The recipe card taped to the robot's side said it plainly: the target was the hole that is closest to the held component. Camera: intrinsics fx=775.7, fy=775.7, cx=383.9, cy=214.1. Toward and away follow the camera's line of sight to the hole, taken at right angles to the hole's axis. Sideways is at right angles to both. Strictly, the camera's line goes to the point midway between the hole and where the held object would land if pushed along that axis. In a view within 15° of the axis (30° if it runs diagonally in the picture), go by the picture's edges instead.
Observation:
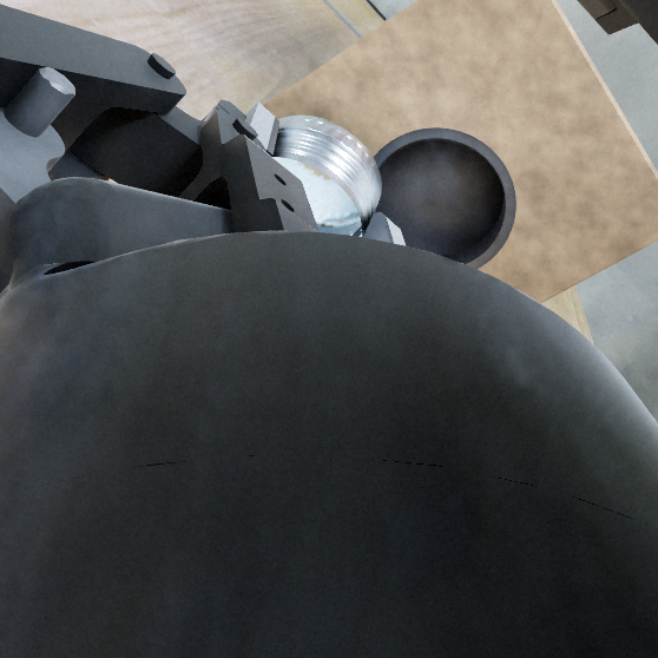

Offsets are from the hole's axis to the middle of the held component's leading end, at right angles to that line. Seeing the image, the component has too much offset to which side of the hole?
The left
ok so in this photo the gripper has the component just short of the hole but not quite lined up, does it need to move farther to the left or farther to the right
farther to the right
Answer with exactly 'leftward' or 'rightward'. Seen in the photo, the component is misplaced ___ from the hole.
leftward
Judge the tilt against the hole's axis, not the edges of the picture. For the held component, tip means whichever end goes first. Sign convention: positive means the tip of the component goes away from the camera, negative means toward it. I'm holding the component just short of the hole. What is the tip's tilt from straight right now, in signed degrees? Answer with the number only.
-24
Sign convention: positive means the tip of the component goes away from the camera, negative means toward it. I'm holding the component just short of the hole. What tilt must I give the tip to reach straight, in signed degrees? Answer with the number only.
24
